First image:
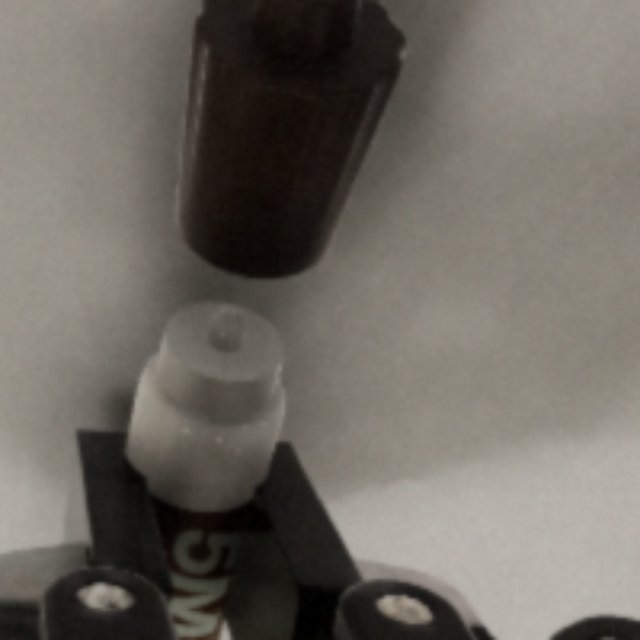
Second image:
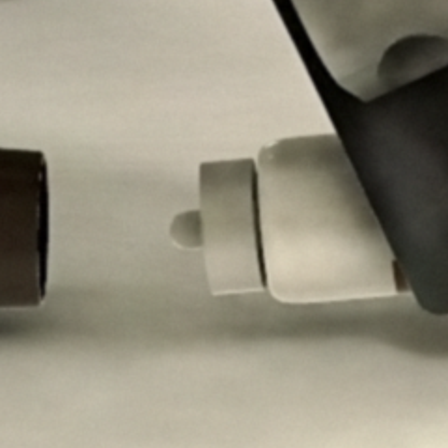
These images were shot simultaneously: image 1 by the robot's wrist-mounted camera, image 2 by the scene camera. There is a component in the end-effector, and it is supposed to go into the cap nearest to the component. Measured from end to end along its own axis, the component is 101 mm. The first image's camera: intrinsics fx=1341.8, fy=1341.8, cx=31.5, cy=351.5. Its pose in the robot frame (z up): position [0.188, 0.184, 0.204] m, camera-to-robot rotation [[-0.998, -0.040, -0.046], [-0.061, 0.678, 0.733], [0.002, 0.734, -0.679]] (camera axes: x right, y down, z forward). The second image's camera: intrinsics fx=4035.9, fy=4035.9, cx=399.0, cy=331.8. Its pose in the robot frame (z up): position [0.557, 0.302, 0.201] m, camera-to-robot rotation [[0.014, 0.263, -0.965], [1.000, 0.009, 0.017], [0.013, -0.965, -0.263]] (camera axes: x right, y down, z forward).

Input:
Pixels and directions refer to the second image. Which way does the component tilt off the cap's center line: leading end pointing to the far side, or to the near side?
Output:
Far side

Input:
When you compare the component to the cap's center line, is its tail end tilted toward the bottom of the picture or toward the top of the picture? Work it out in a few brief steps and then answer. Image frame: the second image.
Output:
Leading end at (169, 231)
10 mm back along its center line: (267, 223)
If it were straight, that would be at (267, 233)
The difference has a component of 10.2 px toward the top of the picture
At about 9.88 px/mm, that's 10.2 / 9.88 = 1.0 mm
Its tail end leans asin(1.0 / 10) = 6° that way, so its leading end points toward the bottom of the picture
=> Up
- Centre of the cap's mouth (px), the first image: (252, 226)
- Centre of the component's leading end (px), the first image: (231, 313)
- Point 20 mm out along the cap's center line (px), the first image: (220, 358)
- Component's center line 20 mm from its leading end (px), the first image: (199, 444)
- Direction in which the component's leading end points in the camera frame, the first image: [0.09, -0.75, -0.65]
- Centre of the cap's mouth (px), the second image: (43, 229)
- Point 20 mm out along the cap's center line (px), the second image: (240, 232)
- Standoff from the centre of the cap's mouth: 12.7 mm
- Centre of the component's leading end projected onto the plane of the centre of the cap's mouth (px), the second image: (43, 230)
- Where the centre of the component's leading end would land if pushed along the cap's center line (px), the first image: (252, 225)
